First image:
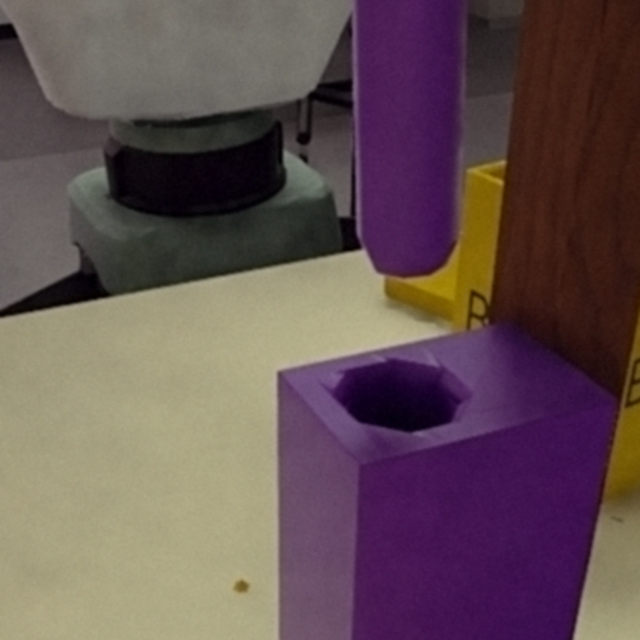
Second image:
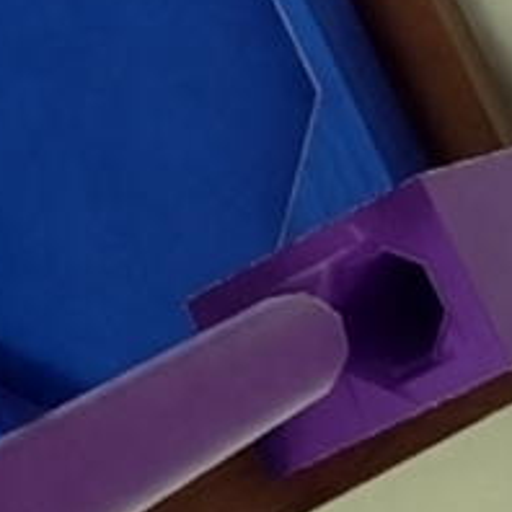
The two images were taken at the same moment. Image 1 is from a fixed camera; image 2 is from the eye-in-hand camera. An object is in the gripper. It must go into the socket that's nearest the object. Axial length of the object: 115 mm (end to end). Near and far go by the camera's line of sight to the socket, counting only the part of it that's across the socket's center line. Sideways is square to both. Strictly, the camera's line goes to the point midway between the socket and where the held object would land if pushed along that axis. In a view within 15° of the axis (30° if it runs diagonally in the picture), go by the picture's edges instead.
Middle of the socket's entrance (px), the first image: (402, 393)
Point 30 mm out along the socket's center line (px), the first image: (422, 97)
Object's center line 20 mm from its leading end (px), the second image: (207, 397)
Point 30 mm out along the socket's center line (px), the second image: (218, 377)
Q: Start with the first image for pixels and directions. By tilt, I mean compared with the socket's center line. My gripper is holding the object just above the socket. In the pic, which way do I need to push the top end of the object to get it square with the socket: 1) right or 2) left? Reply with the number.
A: 1
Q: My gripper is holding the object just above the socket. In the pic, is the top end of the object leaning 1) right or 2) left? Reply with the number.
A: 2
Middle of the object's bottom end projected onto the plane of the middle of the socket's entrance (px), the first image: (399, 396)
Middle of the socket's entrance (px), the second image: (381, 313)
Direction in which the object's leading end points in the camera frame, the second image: [0.40, -0.18, 0.90]
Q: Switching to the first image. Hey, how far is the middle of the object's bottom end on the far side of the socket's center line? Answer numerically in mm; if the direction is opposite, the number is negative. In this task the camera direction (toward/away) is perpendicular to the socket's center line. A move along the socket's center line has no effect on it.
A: -0.5
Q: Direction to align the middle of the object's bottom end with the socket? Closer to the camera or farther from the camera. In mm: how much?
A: 0.5 mm farther
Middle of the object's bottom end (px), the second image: (312, 336)
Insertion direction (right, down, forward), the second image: [0.45, -0.12, 0.88]
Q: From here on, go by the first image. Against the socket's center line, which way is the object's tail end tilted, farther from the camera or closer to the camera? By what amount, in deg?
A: 3° farther
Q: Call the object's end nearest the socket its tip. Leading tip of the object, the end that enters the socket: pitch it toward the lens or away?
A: Away
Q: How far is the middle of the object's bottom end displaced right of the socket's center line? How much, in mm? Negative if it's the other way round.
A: -0.3
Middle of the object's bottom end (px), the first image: (408, 267)
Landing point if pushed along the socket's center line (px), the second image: (384, 308)
